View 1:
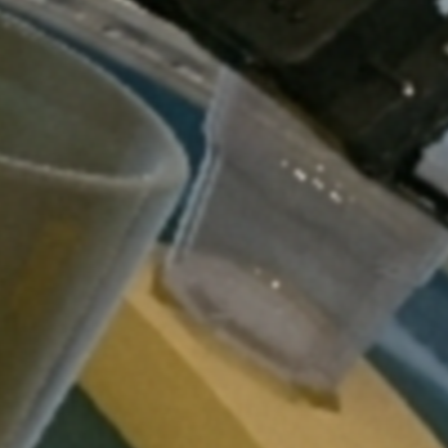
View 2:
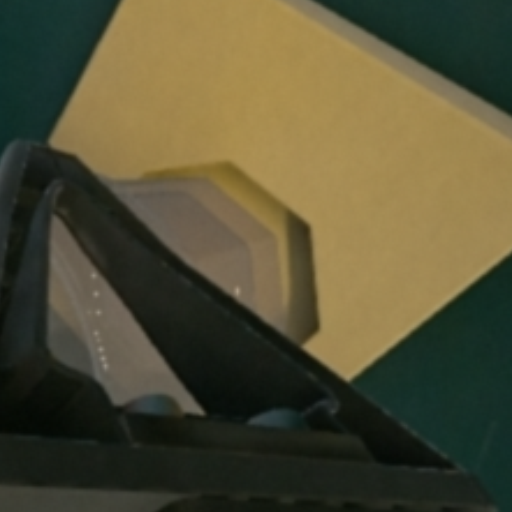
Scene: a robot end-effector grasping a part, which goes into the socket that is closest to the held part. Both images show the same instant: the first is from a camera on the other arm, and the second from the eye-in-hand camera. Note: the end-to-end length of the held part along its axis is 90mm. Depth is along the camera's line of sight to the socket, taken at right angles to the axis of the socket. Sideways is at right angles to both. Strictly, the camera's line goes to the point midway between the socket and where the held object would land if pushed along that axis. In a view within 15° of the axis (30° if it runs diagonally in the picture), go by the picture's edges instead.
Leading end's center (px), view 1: (249, 324)
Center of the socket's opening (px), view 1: (247, 335)
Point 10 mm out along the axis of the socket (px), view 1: (260, 311)
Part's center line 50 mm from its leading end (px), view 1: (315, 203)
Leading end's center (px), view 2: (180, 280)
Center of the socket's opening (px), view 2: (196, 277)
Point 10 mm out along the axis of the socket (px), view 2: (178, 283)
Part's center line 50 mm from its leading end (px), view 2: (75, 318)
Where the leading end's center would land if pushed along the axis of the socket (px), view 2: (185, 278)
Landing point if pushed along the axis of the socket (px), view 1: (246, 330)

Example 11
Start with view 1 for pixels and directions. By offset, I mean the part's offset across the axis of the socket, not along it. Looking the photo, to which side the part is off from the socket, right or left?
Left

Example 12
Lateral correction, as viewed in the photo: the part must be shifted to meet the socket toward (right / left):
Right

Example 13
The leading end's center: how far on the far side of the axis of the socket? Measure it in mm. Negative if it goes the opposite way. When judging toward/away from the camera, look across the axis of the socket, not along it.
+4

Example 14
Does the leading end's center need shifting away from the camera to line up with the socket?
No

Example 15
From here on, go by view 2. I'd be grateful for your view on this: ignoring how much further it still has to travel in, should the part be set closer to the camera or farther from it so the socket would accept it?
closer

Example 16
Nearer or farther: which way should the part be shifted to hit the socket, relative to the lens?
Nearer
